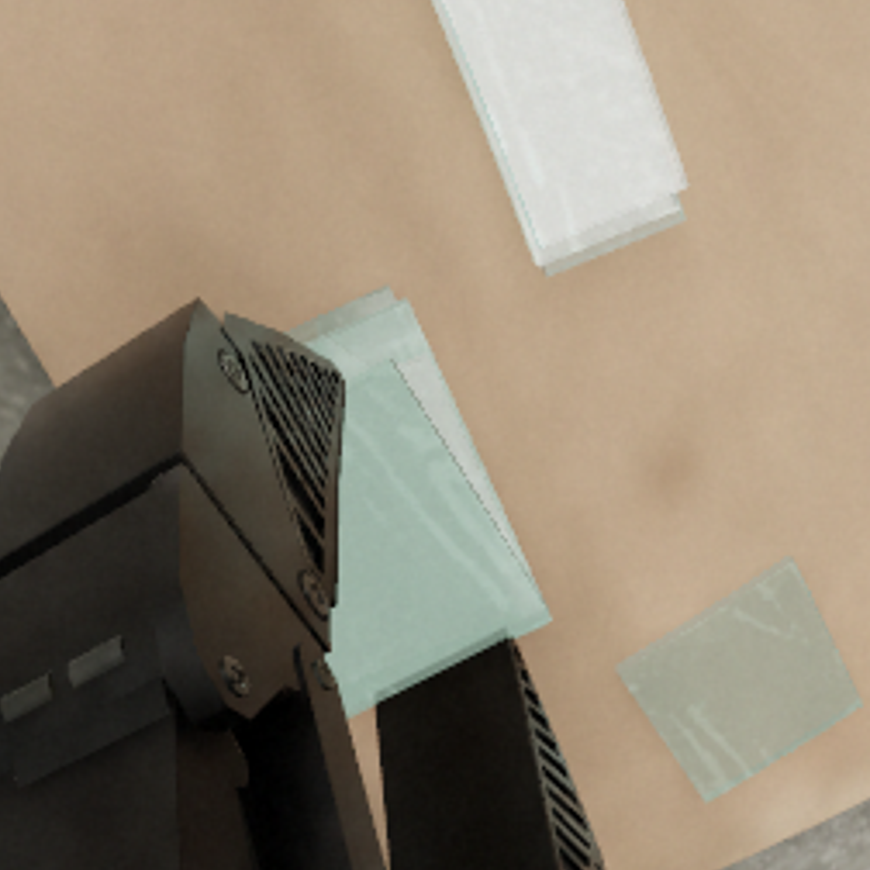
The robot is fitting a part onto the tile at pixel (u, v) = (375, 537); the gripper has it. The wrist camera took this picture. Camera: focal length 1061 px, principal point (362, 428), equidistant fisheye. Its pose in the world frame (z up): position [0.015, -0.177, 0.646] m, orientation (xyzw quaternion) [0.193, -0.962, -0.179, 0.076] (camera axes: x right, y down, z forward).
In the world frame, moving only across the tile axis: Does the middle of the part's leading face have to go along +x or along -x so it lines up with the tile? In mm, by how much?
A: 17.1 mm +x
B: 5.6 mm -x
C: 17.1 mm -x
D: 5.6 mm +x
B
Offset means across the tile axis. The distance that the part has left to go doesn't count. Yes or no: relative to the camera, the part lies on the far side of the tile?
No
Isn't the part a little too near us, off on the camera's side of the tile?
Yes
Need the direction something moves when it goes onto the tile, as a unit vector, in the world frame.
[0.00, 0.00, -1.00]
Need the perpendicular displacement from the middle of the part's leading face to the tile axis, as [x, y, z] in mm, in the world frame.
[-5.6, 2.8, 0.0]
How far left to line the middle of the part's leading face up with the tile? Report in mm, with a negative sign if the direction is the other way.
-3.3
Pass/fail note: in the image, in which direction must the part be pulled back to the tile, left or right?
Right
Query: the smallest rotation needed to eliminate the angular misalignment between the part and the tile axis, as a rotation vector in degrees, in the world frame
[1, -3, 0]
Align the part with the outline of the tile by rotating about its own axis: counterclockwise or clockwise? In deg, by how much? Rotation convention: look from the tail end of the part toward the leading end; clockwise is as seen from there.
clockwise, 7 degrees
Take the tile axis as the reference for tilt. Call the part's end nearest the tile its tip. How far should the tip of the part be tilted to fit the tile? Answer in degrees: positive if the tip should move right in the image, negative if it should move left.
-3°
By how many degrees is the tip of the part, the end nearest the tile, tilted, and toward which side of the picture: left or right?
3° to the right
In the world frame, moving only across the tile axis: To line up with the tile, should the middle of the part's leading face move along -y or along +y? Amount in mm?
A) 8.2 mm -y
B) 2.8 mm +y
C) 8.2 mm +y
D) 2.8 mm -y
B
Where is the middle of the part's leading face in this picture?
(359, 552)
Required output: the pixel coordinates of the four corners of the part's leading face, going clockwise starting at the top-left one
(158, 492), (390, 356), (547, 606), (332, 716)
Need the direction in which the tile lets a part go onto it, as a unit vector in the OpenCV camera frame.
[-0.08, -0.37, 0.92]
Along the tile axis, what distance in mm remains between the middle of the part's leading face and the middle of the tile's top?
14.3 mm
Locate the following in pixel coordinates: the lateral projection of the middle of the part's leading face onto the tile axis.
(382, 576)
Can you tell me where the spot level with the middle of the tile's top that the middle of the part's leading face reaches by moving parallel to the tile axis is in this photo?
(353, 514)
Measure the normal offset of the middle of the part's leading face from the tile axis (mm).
6.3 mm
